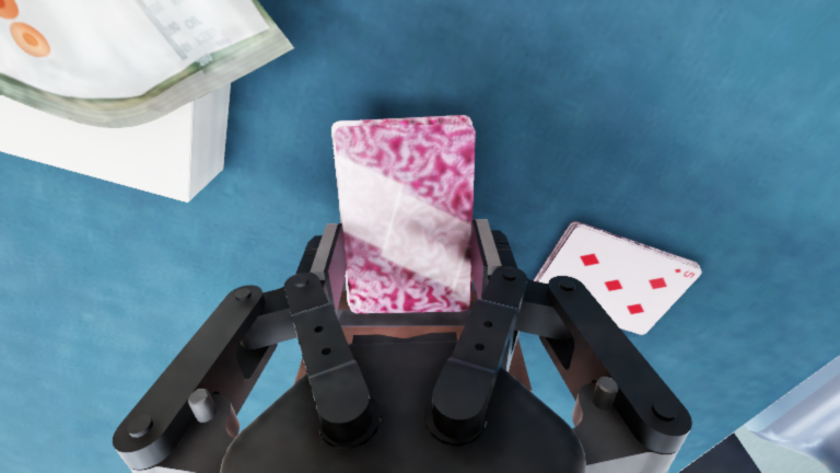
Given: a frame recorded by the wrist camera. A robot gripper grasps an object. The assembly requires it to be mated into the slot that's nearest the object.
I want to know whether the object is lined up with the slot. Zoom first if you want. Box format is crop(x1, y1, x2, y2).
crop(280, 30, 620, 370)
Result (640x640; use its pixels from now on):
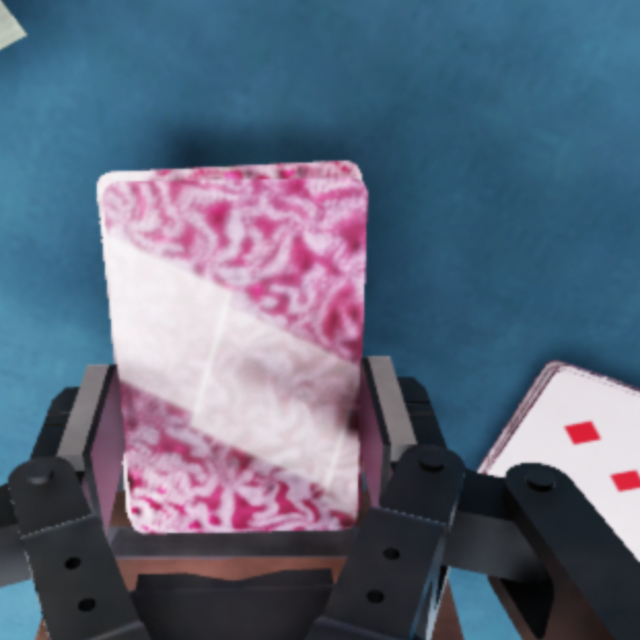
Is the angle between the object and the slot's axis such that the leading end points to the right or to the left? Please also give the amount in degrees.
0°
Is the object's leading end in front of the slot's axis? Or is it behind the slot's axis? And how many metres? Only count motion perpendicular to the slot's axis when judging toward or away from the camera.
0.0036 m behind
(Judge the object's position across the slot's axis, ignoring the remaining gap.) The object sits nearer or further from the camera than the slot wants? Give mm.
Further, 3.6 mm.
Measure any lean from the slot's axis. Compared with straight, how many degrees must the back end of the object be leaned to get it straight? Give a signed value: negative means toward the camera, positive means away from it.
-11°
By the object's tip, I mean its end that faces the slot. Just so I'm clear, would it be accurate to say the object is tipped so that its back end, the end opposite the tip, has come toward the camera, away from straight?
No
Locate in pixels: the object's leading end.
(245, 526)
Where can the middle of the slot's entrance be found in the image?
(236, 541)
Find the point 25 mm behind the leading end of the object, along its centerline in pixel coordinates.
(241, 438)
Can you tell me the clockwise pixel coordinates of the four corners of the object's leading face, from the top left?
(139, 523), (351, 517), (354, 529), (136, 535)
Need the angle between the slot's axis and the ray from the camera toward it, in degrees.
47
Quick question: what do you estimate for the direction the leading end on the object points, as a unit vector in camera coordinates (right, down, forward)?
[0.03, 0.93, 0.36]
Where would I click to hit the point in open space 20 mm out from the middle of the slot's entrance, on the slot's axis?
(233, 480)
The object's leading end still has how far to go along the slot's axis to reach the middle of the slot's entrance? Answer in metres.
0.0019 m
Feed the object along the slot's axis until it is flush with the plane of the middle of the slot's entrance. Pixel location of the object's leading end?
(245, 531)
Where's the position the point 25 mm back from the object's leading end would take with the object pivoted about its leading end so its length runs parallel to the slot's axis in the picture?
(242, 448)
